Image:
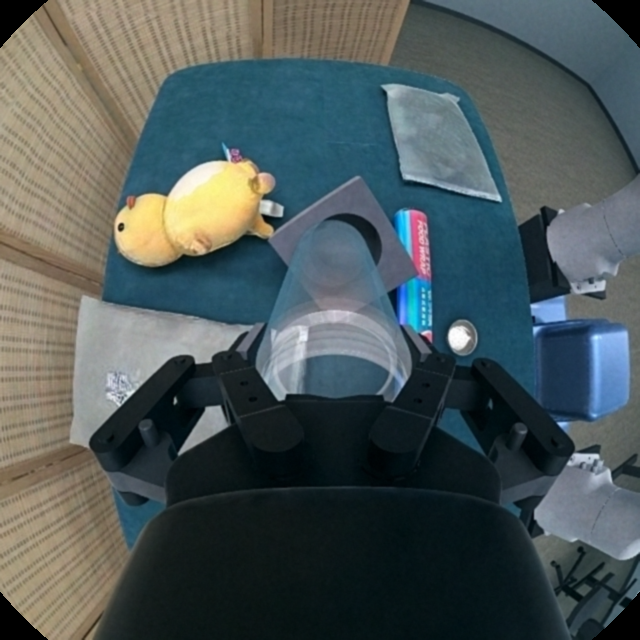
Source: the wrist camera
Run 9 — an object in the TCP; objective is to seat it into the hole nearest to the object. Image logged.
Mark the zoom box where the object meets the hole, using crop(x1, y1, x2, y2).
crop(240, 200, 500, 460)
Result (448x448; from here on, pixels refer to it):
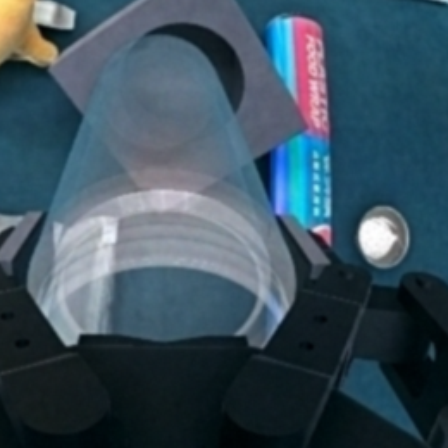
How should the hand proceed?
Shift the object 13.1 mm right and 2.5 mm closer to the camera. Then guide it straight in.
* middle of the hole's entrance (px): (181, 85)
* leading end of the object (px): (158, 92)
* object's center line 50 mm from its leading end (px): (159, 125)
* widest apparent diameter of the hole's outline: 126 px
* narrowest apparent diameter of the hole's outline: 119 px
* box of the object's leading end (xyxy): [98, 33, 218, 147]
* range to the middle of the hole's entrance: 27.9 cm
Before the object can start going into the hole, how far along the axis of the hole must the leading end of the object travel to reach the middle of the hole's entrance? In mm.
Can't tell exactly from this far: about 0 to 19 mm. A closer look would help.
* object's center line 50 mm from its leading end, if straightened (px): (157, 123)
